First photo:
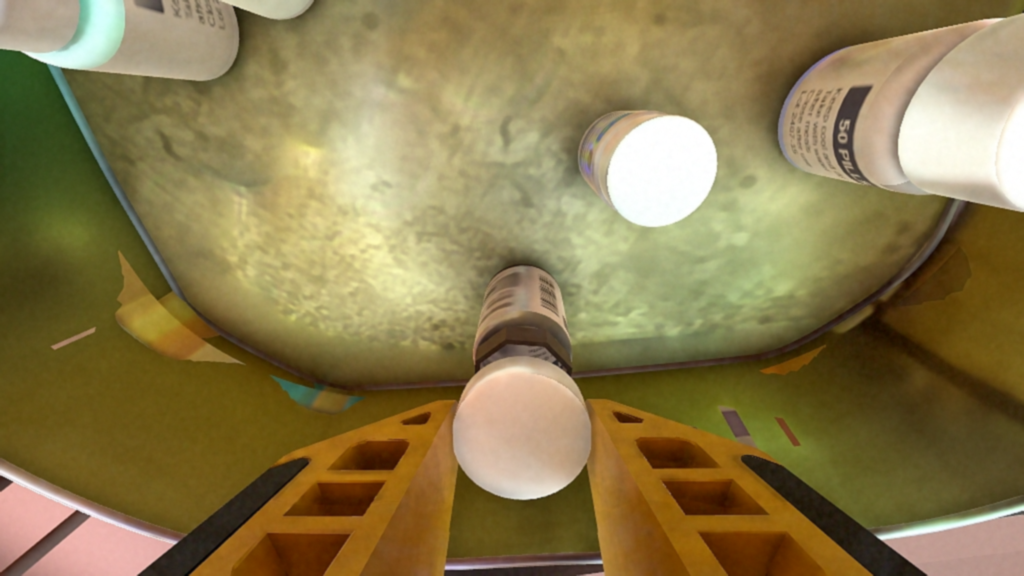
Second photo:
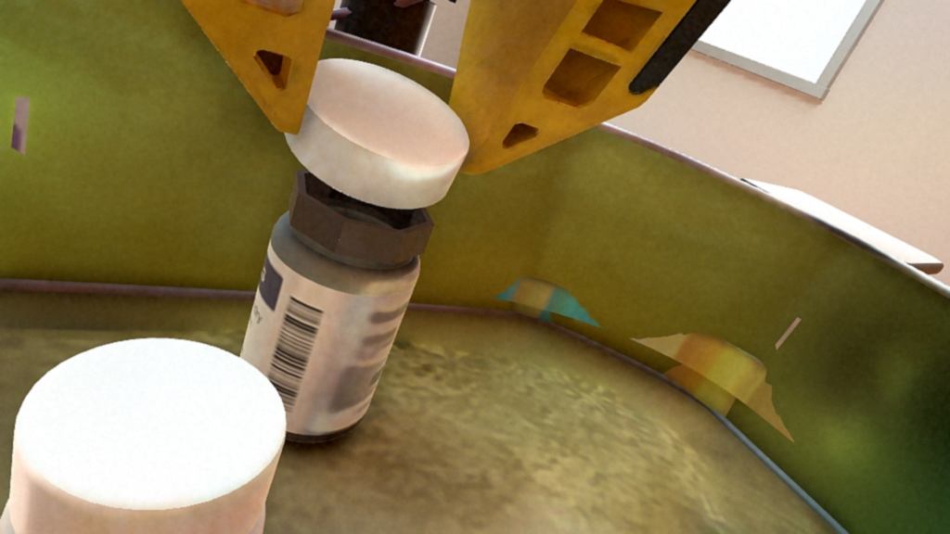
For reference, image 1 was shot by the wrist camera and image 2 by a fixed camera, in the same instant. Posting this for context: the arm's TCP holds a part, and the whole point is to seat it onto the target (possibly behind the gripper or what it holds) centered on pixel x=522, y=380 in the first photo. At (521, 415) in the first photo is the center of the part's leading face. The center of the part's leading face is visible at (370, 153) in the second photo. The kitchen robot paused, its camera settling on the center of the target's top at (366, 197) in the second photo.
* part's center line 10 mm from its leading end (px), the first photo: (521, 438)
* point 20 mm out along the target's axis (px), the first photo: (521, 439)
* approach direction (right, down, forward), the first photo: [0.03, -0.43, 0.90]
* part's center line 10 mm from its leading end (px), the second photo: (388, 110)
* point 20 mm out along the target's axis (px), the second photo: (398, 97)
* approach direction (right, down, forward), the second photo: [-0.36, 0.84, 0.40]
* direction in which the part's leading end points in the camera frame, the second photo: [-0.43, 0.69, 0.58]
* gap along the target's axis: 6.9 mm
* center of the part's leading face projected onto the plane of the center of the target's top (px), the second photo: (360, 185)
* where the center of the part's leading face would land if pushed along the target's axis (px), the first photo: (521, 397)
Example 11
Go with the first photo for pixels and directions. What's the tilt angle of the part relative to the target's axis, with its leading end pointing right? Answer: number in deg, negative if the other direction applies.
0
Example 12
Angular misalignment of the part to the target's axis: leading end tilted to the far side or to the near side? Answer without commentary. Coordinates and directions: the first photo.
far side
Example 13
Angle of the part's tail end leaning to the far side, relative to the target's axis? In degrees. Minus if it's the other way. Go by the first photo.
-14
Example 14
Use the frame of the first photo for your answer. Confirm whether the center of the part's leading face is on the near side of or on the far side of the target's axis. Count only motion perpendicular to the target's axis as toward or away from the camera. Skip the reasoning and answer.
far side
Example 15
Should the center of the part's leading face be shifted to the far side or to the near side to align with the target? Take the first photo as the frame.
near side
